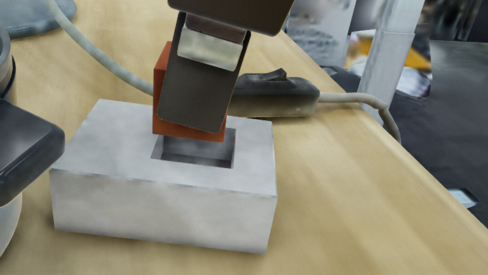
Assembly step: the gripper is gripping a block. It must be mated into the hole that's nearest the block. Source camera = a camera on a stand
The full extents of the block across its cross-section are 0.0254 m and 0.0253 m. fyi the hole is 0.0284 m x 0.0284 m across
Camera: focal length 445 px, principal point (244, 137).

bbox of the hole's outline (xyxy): [149, 119, 236, 169]
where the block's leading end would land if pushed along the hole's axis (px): (191, 130)
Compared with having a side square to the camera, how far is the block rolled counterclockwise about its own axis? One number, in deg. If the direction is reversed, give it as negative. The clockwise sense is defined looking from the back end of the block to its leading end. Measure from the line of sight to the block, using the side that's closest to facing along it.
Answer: -5.0
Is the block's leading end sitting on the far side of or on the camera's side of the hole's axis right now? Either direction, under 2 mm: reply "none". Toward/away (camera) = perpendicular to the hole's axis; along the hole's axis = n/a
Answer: far side
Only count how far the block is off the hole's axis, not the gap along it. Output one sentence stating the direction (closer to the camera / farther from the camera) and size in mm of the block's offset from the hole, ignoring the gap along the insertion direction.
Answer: The block is 8 mm farther from the camera.
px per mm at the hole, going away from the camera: 1.4
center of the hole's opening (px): (196, 142)
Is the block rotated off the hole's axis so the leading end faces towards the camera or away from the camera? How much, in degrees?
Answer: away, 2.7°
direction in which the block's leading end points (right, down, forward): [-0.13, 0.83, 0.54]
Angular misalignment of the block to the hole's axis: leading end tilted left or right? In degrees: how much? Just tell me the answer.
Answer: right, 0.6°
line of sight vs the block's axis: 58.7°
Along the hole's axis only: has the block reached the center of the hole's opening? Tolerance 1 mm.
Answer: no
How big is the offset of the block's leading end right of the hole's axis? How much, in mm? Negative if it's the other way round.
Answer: -2
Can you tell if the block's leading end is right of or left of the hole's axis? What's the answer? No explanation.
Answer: left
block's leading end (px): (192, 120)
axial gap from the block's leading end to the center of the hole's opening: 4 mm
